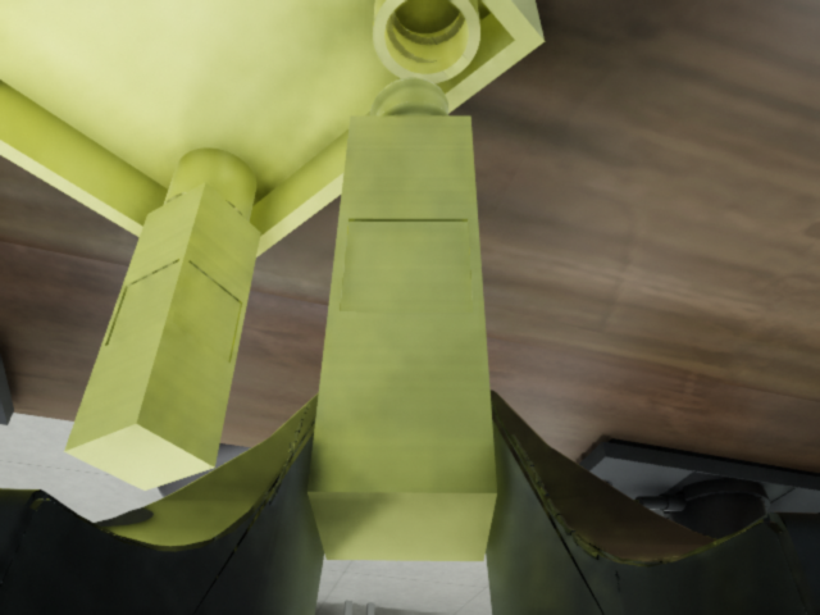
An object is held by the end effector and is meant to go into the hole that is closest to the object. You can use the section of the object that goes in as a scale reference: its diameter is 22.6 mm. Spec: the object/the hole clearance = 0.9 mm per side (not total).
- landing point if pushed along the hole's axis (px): (412, 64)
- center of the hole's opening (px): (426, 36)
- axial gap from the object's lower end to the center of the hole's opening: 22.3 mm
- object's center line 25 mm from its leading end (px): (411, 162)
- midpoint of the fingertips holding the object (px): (407, 382)
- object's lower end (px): (412, 106)
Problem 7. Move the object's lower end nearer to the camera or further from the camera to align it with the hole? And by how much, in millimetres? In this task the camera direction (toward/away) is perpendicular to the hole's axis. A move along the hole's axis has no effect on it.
9.1 mm nearer
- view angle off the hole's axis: 29°
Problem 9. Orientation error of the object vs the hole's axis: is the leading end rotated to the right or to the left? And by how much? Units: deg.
1° right
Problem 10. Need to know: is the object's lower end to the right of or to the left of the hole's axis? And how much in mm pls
4.3 mm left
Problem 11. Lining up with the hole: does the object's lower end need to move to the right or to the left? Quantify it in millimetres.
4.3 mm right
